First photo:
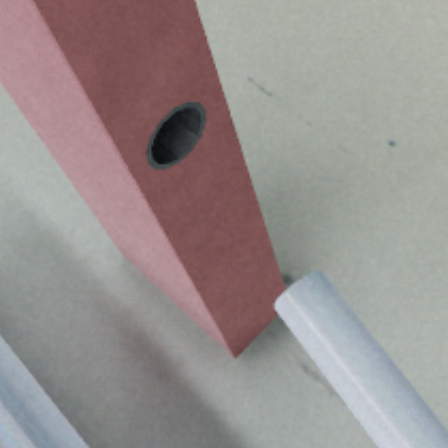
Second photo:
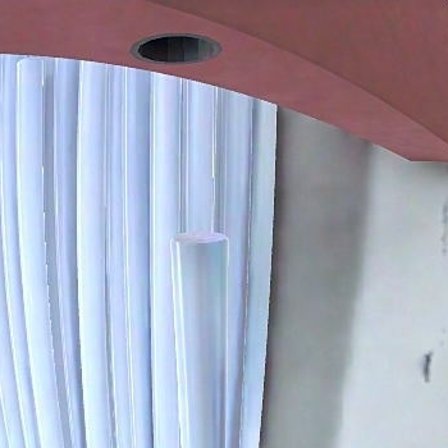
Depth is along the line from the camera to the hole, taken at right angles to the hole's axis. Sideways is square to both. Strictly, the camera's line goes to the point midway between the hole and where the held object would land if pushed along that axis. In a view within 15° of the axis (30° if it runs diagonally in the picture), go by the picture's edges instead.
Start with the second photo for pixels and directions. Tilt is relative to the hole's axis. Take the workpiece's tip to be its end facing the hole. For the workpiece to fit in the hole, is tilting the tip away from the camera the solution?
Yes

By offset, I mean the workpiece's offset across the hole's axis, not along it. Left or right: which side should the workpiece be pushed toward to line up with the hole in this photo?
left

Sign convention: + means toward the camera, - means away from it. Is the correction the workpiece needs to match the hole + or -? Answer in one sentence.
The correction is +.
